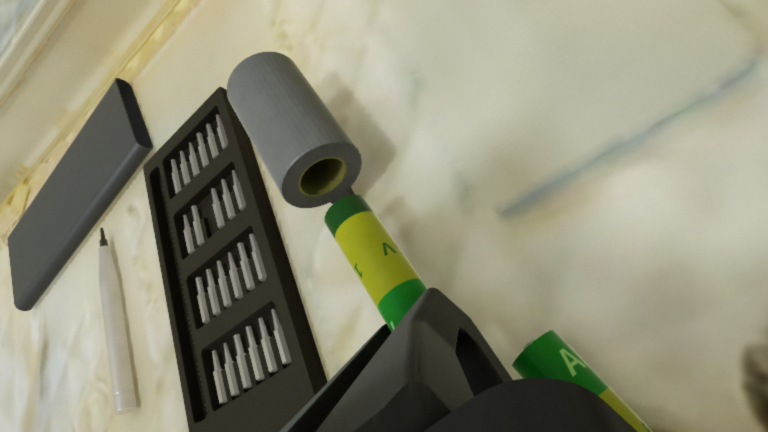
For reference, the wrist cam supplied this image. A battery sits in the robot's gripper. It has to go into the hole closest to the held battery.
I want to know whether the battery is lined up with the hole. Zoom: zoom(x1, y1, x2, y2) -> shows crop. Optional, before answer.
zoom(270, 130, 480, 340)
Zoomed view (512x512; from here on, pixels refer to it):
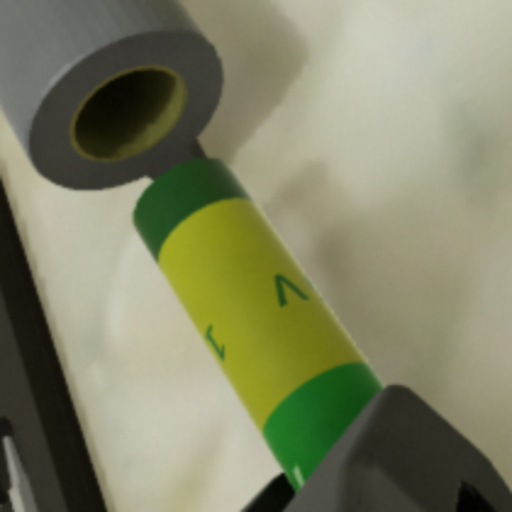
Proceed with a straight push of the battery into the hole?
No. Move the battery 3.3 mm closer to the camera. Then push it straight in.
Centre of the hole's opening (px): [129, 115]
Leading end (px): [183, 197]
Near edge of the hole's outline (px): [108, 82]
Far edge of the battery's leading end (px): [199, 223]
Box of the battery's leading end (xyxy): [131, 154, 233, 237]
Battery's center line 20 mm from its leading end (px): [262, 319]
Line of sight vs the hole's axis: 52°
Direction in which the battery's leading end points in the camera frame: [-0.50, -0.70, 0.52]
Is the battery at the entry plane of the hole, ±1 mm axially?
No
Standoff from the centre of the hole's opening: 12.5 mm
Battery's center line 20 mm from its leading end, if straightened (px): [262, 320]
